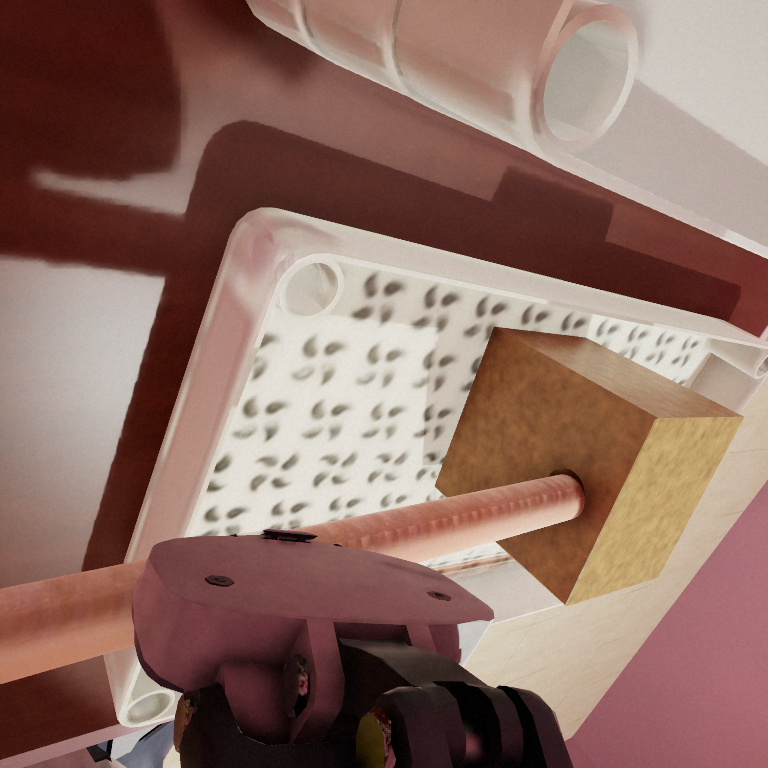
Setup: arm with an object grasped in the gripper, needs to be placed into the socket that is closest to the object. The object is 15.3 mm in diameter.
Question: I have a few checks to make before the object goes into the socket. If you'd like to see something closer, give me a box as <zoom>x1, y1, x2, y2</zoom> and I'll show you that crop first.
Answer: <zoom>450, 400, 620, 570</zoom>
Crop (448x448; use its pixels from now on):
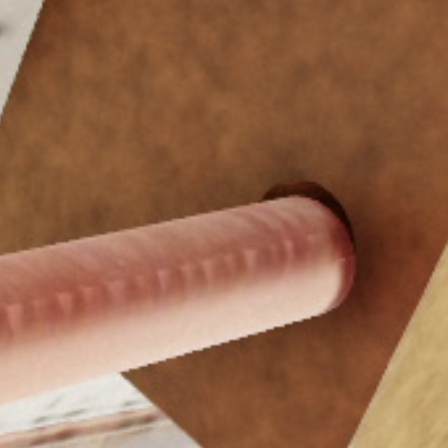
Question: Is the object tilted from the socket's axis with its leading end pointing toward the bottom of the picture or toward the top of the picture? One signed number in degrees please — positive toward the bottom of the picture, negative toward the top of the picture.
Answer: -3
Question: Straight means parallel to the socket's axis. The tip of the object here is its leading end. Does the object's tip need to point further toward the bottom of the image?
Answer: Yes
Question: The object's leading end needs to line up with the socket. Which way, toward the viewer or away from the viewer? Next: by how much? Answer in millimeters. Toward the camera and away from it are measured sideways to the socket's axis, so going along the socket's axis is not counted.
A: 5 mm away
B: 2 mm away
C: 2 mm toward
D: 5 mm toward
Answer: B
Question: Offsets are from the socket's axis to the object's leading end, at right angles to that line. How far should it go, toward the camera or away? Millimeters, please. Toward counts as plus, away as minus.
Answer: -2 mm
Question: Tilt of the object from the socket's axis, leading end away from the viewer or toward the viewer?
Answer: Away
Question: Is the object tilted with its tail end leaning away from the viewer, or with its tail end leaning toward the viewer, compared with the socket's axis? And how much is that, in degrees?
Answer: 2° toward
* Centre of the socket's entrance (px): (301, 241)
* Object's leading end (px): (302, 255)
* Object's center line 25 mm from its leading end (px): (183, 284)
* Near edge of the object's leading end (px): (353, 248)
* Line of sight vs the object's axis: 35°
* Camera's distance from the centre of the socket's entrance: 23.6 cm
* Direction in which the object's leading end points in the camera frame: [0.75, -0.02, 0.66]
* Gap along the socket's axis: 3 mm
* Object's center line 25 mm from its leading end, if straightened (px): (176, 272)
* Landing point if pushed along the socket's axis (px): (315, 253)
